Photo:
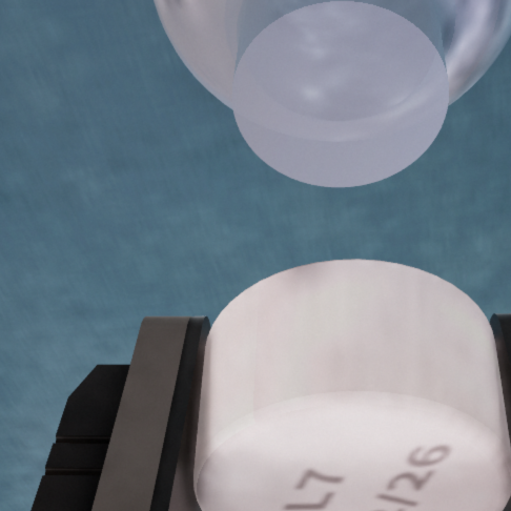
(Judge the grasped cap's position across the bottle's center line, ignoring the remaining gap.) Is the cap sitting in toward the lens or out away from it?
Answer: out
